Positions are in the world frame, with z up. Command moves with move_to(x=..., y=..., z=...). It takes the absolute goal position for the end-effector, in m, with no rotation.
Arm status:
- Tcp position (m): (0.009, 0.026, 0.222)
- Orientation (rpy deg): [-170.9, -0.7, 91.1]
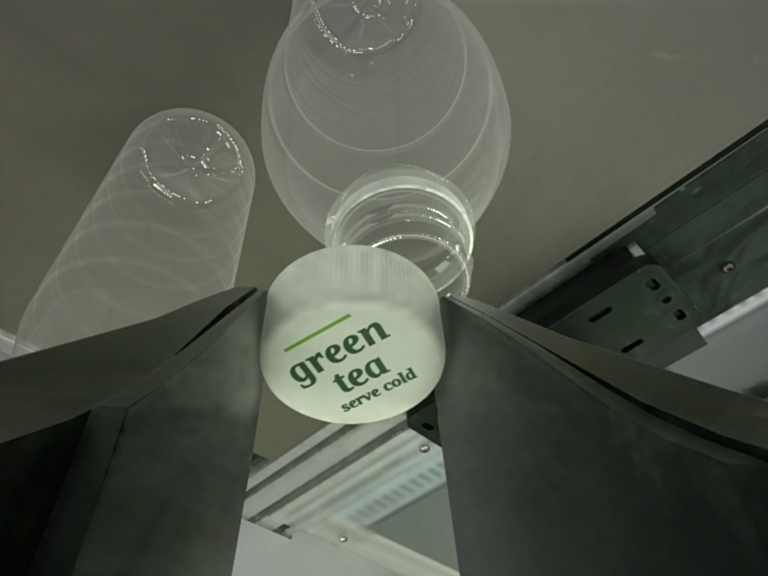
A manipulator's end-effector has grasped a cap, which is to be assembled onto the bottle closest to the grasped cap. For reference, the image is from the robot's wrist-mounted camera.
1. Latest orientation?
[-170.9, -0.7, 91.1]
